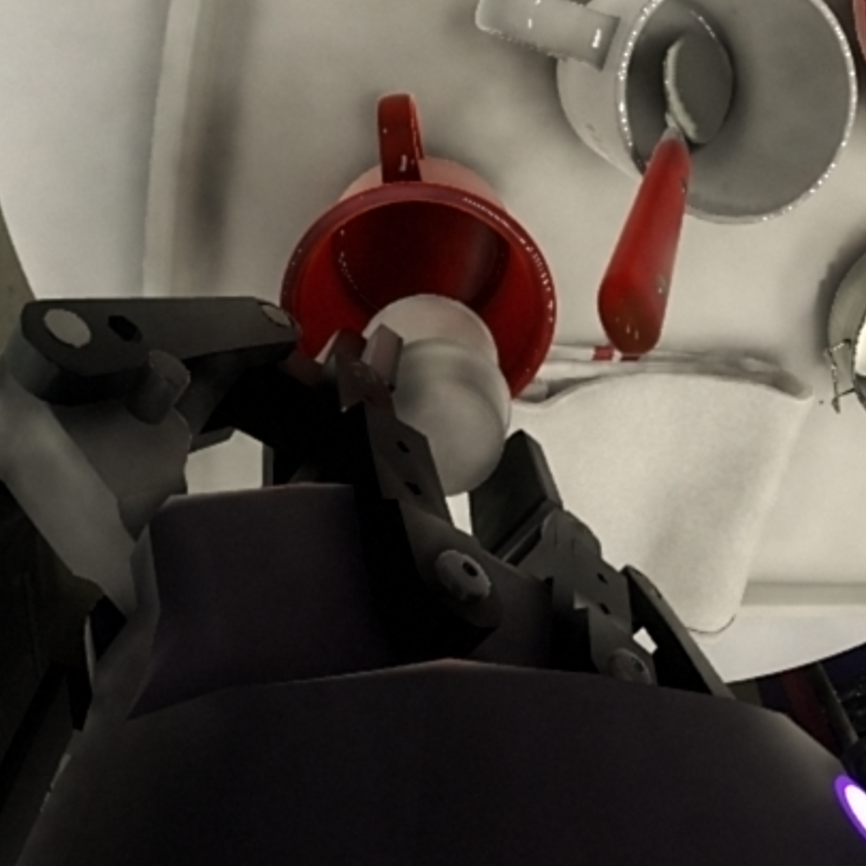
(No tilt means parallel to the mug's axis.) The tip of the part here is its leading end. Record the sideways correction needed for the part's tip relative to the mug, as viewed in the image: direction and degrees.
Right, 2.8°

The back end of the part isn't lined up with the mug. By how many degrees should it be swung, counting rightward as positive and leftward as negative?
-2.8°

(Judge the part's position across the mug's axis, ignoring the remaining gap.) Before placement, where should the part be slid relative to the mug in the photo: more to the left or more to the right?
It should be slid more to the left.

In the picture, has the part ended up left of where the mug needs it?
No

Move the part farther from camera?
No

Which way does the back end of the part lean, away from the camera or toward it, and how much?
Toward the camera, 13.4 degrees.
